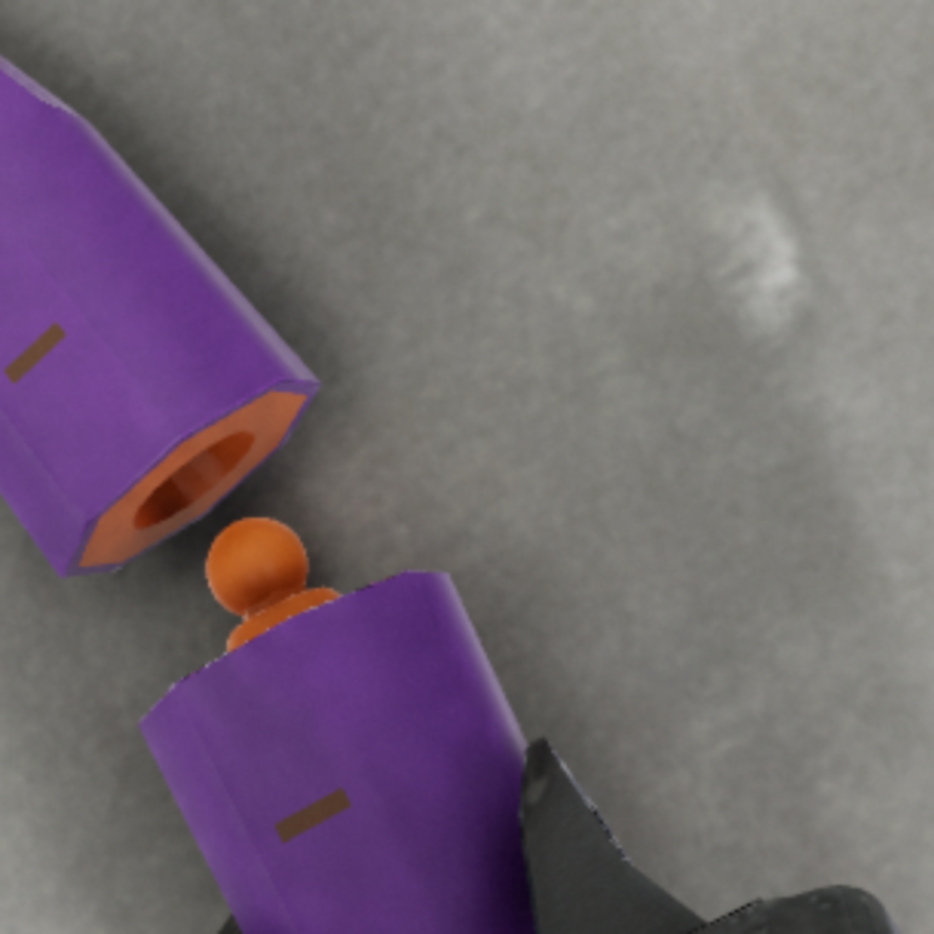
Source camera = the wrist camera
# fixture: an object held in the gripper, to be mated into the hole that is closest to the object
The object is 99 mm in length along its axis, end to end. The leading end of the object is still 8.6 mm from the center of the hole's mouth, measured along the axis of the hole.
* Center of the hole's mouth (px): (194, 478)
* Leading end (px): (236, 523)
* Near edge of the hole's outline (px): (183, 465)
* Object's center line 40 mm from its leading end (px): (397, 858)
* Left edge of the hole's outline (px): (135, 525)
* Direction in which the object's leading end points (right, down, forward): [-0.46, -0.86, 0.22]
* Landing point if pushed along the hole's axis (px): (188, 464)
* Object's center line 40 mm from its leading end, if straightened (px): (468, 811)
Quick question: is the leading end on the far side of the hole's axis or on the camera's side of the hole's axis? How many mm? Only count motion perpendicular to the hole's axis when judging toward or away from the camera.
Camera's side, 7 mm
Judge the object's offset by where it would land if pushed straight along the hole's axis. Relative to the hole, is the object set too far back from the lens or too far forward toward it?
Too far forward toward the lens, 7 mm.
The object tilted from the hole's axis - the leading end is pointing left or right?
Right
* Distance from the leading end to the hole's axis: 7 mm
